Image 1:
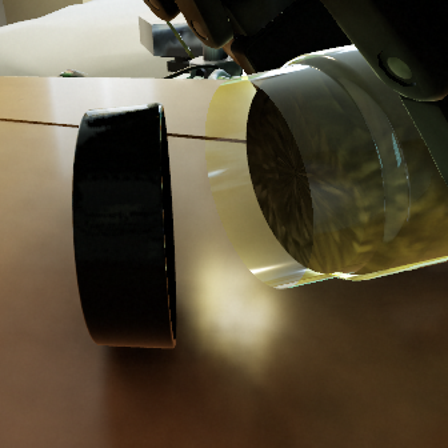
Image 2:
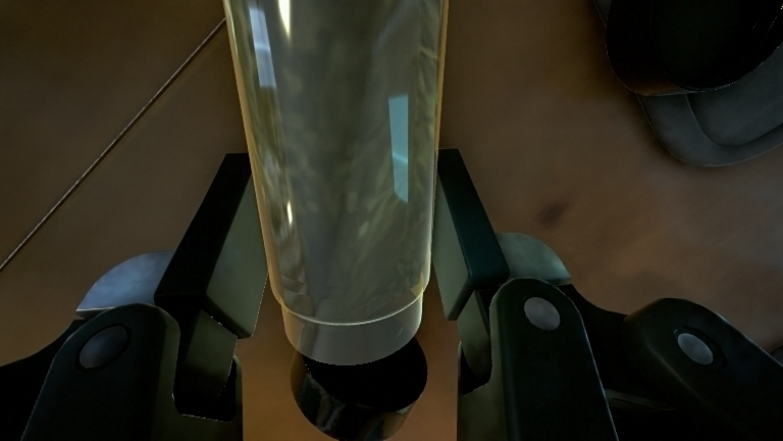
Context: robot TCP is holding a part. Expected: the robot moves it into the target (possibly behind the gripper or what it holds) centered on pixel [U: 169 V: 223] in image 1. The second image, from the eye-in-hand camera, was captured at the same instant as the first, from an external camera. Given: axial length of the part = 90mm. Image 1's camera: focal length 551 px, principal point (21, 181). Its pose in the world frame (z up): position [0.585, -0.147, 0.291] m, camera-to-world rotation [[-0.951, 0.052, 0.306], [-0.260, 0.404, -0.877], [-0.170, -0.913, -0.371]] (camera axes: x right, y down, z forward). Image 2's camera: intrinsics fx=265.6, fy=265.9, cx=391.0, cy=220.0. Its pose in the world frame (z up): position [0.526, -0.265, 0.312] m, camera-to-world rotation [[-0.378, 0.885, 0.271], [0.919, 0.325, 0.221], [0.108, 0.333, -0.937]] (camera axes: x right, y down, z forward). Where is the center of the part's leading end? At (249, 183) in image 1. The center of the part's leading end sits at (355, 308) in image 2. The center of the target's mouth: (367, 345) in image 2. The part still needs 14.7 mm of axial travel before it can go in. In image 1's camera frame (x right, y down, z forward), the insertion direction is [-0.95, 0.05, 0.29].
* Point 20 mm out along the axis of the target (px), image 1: (289, 219)
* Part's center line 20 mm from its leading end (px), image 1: (351, 161)
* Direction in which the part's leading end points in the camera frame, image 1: [-0.98, 0.21, -0.04]
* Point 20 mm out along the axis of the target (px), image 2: (389, 296)
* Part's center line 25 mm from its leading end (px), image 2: (351, 232)
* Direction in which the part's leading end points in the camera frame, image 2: [-0.01, 0.94, 0.35]
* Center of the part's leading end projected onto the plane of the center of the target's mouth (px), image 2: (340, 346)
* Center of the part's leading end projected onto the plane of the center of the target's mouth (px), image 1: (169, 187)
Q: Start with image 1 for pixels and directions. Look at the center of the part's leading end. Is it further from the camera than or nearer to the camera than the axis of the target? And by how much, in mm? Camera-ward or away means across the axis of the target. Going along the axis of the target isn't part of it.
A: 7.1 mm further
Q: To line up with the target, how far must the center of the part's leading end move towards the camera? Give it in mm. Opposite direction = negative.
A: 7.1
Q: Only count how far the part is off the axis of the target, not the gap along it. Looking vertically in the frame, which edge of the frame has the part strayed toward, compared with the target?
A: The top edge
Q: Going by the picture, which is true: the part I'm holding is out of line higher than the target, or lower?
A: higher
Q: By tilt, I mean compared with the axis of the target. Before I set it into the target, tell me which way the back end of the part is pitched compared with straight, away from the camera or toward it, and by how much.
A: Away from the camera by 19°
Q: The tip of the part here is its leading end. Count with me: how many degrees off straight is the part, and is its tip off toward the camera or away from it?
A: 19 degrees, toward the camera.
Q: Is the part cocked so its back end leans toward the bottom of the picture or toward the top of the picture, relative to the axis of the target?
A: Up
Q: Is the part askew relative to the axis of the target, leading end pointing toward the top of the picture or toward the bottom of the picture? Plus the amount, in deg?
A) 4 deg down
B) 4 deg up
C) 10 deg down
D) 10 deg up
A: C
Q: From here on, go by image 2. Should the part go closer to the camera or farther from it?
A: Farther
